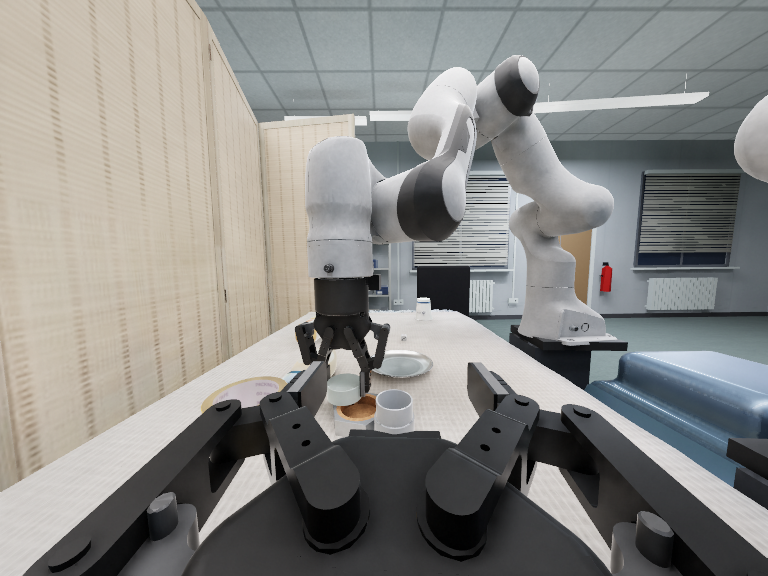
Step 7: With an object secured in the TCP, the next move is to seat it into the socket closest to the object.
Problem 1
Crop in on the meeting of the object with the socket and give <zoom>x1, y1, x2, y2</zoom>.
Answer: <zoom>300, 360, 420, 480</zoom>
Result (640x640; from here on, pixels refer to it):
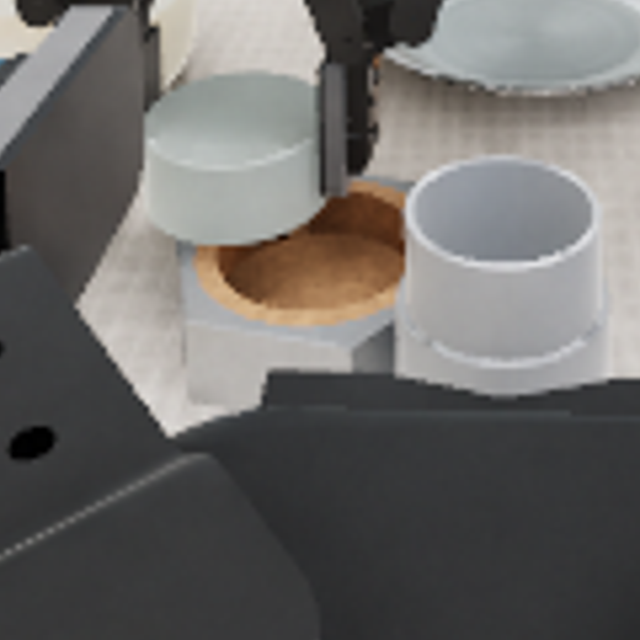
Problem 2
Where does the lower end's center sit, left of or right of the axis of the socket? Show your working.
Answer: Lower end at [239, 189], socket at [318, 245]
Gap along the axis ≈ 4.4 mm
Pushed straight in, it lands at [240, 204]
Its miss has a component of 77.4 px left
Scale that way ≈ 3.75 px/mm
Offset = 77.4 / 3.75 = 20.6 mm
Final answer: left
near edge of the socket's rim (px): [323, 310]
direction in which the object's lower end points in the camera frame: [0.01, 0.99, 0.11]
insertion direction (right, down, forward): [0.01, 1.00, 0.09]
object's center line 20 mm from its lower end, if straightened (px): [237, 120]
